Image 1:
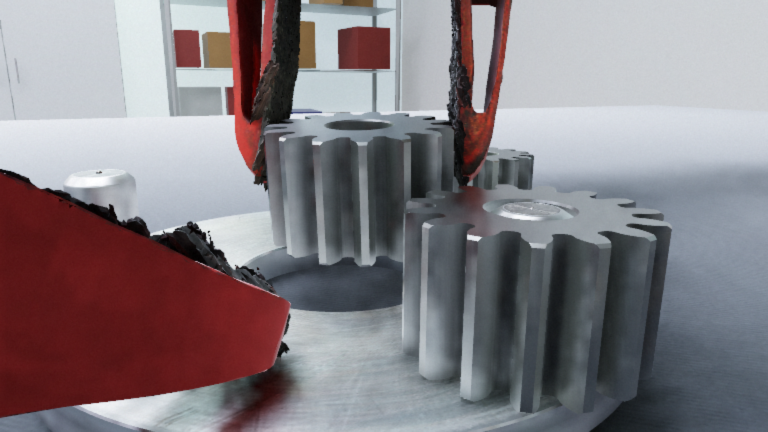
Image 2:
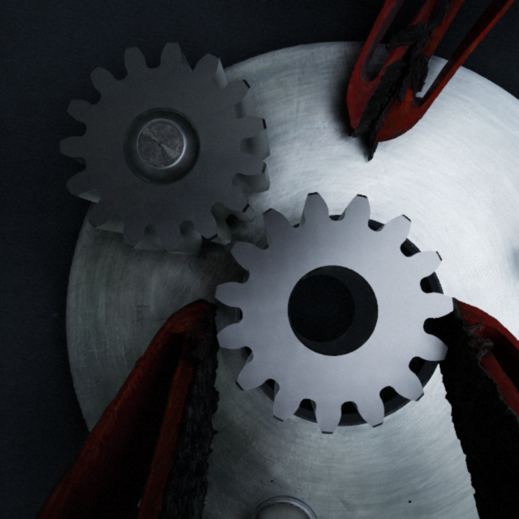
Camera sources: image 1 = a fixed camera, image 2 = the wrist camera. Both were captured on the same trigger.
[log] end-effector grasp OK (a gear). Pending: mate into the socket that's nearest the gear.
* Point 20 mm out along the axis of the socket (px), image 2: [350, 331]
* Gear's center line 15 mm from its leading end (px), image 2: [327, 309]
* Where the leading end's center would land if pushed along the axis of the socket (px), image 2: [317, 304]
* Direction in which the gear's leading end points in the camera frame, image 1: [0.02, 0.95, 0.31]
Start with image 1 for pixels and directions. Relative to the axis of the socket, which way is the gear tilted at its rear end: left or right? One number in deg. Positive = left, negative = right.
1
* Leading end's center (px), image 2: [320, 308]
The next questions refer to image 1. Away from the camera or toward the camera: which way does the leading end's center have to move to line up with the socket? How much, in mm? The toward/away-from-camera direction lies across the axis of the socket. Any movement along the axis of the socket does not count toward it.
4.7 mm away
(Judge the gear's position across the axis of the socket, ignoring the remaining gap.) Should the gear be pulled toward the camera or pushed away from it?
pushed
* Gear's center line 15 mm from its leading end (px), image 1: [360, 169]
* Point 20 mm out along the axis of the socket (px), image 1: [342, 190]
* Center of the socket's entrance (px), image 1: [343, 269]
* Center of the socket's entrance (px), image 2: [340, 320]
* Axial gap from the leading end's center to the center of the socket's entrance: 11.0 mm
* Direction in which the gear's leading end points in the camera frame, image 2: [0.04, 0.08, 1.00]
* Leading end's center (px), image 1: [362, 231]
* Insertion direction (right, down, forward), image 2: [0.05, 0.01, 1.00]
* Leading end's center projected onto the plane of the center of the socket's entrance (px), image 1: [362, 275]
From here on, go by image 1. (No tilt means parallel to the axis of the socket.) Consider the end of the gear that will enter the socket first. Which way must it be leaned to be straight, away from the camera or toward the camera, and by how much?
Toward the camera, 4°
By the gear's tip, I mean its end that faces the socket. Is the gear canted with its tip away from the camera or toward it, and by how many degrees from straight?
Tip away from the camera, 4°
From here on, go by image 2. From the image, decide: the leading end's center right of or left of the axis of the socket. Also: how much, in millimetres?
5.4 mm left
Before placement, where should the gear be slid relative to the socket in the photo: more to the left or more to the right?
It should be slid more to the right.
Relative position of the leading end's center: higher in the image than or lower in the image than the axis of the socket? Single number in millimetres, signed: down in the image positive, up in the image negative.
-3.9
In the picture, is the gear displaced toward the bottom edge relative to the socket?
No
